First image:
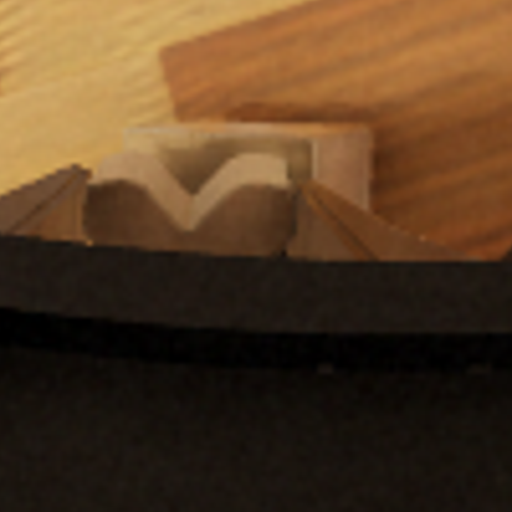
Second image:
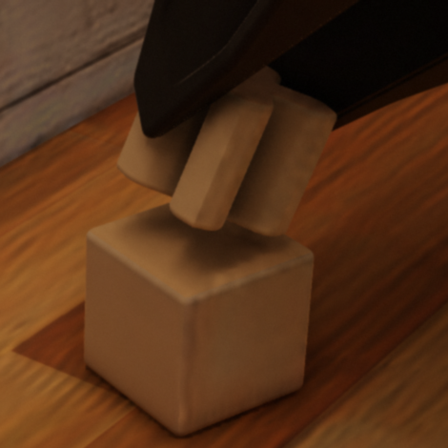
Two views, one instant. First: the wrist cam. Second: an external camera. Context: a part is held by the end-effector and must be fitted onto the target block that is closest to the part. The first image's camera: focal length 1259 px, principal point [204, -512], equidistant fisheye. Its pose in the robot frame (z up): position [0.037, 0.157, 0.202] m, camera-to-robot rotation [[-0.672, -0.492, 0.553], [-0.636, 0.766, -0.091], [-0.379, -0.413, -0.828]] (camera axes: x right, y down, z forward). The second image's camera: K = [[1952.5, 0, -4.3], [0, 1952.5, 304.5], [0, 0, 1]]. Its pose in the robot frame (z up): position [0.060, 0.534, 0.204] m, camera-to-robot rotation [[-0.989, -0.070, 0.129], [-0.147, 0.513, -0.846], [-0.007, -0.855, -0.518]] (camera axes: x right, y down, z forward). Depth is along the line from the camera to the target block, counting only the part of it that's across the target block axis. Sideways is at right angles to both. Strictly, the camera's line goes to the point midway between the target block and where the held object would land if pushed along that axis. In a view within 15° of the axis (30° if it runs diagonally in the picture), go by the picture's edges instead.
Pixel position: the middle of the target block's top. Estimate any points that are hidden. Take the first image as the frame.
[211, 235]
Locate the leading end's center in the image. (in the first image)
[190, 239]
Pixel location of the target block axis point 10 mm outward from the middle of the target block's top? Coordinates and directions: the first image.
[183, 243]
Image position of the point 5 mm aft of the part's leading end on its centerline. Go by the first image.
[189, 247]
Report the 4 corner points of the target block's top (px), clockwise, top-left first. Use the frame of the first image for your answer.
[119, 126], [316, 136], [310, 345], [112, 323]
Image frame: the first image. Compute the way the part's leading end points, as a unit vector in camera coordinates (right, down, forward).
[0.01, 0.37, 0.93]
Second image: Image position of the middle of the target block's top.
[199, 238]
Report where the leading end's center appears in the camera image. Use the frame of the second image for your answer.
[199, 202]
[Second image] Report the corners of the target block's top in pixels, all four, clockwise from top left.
[83, 227], [211, 184], [318, 250], [186, 298]
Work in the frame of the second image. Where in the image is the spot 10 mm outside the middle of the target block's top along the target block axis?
[202, 189]
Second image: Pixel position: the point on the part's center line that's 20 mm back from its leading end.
[242, 102]
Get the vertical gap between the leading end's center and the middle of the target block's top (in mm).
7.3 mm
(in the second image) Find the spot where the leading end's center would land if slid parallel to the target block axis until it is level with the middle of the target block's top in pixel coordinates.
[197, 238]
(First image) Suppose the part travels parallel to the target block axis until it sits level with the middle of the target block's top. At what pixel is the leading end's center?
[210, 233]
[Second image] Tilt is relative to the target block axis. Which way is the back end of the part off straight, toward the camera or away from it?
Away from the camera, by 11°.
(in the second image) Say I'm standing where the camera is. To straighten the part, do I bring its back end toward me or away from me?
Toward
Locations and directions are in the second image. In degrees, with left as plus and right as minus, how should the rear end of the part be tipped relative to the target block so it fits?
+19°
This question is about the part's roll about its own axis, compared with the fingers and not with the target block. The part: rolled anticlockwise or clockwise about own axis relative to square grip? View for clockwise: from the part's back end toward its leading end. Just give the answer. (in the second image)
anticlockwise
